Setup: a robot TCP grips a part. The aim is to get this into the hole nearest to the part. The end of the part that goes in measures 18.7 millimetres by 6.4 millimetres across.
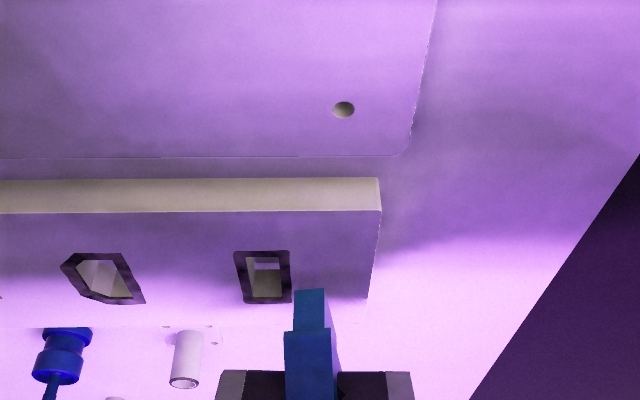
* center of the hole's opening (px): [264, 279]
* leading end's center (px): [316, 314]
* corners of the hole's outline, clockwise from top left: [244, 257], [278, 256], [283, 299], [252, 299]
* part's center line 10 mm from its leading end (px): [316, 355]
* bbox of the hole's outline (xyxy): [244, 256, 283, 299]
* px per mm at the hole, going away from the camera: 2.2
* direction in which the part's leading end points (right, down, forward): [0.00, -0.69, 0.73]
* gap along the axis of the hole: 8.9 mm
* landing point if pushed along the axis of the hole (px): [315, 279]
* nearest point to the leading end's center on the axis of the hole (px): [263, 314]
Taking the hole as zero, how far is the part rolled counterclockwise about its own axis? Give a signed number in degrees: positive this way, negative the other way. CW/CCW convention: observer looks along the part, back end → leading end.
10
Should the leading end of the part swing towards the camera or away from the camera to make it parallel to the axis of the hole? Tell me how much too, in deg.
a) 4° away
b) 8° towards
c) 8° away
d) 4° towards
b
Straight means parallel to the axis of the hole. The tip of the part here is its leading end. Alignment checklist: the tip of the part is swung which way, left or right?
right
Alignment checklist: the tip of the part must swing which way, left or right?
left
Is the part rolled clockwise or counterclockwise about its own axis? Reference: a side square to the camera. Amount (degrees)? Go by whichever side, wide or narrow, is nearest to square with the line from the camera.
10° counterclockwise
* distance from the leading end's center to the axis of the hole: 11.8 mm
